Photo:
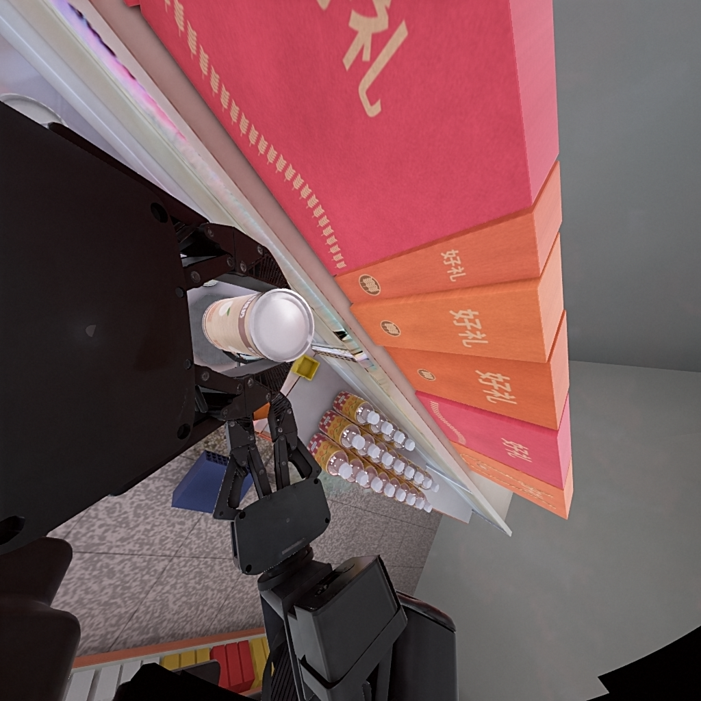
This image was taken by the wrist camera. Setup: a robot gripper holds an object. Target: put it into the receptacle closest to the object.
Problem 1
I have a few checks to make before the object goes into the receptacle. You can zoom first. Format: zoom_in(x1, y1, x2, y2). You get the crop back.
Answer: zoom_in(110, 220, 290, 400)
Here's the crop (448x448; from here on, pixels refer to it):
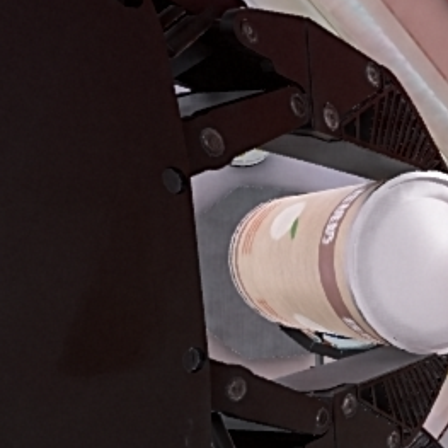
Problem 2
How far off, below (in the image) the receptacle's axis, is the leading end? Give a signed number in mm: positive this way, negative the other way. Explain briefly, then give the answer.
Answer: Leading end at [306, 263], receptacle at [354, 284]
Gap along the axis ≈ 8.7 mm
Pushed straight in, it lands at [303, 263]
Its miss has a component of 22.0 px toward the top of the picture
Scale that way ≈ 2.03 px/mm
Offset = 22.0 / 2.03 = 10.8 mm
Answer: -10.8
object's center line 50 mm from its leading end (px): [358, 263]
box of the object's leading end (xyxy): [229, 196, 369, 328]
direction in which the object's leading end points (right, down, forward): [-0.78, -0.08, 0.62]
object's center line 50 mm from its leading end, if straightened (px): [326, 263]
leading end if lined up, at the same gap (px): [358, 285]
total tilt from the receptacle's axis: 14°
